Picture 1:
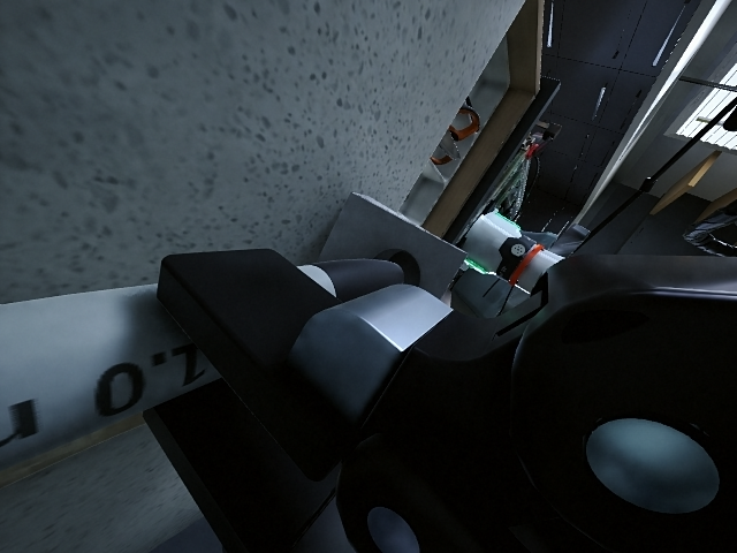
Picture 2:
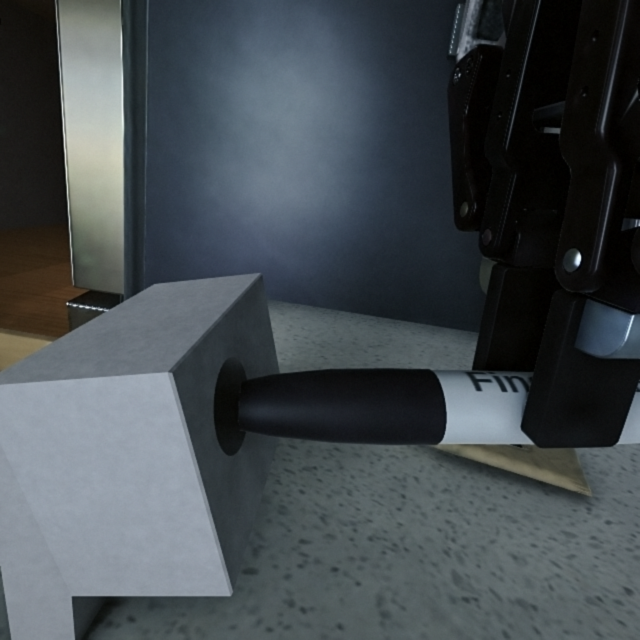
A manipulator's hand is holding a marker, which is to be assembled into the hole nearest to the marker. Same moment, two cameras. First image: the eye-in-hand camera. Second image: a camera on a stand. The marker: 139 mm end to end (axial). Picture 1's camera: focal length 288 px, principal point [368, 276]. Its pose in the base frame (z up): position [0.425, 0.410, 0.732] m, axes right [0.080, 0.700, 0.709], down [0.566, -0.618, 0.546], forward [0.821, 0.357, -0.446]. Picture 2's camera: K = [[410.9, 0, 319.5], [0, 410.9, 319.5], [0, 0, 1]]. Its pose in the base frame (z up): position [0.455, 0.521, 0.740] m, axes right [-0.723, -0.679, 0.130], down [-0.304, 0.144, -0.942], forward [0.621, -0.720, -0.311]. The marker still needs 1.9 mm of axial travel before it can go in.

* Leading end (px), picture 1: [391, 277]
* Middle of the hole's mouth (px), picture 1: [392, 278]
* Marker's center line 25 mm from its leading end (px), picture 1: [360, 286]
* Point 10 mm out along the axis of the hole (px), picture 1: [386, 280]
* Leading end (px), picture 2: [240, 405]
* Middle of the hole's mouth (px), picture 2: [233, 404]
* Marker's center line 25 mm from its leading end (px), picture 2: [335, 405]
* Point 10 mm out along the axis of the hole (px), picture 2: [270, 402]
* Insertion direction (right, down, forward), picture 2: [-0.99, 0.09, 0.13]
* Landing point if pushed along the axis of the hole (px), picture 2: [233, 405]
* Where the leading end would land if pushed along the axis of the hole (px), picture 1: [392, 277]

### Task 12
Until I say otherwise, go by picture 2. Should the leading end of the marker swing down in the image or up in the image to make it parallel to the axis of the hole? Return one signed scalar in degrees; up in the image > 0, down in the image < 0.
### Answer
-4

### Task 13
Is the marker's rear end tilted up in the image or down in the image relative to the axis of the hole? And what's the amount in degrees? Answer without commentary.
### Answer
4° down

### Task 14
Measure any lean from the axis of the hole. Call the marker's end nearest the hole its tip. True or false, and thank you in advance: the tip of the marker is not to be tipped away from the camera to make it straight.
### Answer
False

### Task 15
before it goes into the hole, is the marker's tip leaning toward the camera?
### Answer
yes

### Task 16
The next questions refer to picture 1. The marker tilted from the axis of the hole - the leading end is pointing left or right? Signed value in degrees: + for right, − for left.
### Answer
14

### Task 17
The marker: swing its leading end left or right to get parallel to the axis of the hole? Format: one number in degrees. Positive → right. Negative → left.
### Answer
-14
